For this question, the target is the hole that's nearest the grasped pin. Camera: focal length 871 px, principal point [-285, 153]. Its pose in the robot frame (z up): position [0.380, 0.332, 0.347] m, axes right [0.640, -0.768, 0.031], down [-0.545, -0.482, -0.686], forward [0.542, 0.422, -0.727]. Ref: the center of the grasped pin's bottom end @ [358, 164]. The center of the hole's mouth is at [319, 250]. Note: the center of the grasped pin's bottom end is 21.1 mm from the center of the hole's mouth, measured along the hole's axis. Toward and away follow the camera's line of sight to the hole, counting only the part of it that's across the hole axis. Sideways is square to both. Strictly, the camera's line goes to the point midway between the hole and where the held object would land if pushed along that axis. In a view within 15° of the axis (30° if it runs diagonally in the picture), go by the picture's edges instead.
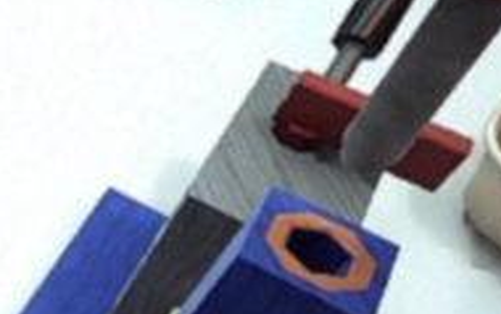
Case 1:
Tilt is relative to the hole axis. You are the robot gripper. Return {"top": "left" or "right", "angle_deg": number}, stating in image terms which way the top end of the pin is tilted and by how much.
{"top": "left", "angle_deg": 3}
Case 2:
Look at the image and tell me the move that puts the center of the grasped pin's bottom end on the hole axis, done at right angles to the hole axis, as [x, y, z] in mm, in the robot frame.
[-3.0, -4.3, 0.0]
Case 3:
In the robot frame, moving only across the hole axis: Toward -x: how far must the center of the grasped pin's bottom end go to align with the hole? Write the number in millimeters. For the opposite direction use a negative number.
+3.0
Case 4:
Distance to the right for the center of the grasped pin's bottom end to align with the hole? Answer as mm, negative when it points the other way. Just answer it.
+4.7
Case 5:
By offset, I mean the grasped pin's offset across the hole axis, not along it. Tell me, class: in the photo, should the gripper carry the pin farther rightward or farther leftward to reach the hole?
It should carry it farther rightward.
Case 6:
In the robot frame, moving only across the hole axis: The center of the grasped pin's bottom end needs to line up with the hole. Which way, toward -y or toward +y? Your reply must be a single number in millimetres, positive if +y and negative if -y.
-4.3
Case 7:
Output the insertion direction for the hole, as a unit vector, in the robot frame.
[0.00, 0.00, -1.00]
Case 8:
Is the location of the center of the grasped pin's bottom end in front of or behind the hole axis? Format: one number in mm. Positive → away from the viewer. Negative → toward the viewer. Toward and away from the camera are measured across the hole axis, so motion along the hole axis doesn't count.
+2.3
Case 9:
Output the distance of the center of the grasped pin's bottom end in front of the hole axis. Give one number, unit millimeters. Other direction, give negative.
-2.3
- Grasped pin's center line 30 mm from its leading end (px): [449, 40]
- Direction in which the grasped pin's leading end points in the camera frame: [0.00, 0.72, 0.70]
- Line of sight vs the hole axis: 50°
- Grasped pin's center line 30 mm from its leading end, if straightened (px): [458, 45]
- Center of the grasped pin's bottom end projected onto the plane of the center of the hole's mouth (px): [302, 231]
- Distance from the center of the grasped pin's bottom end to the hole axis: 5.2 mm
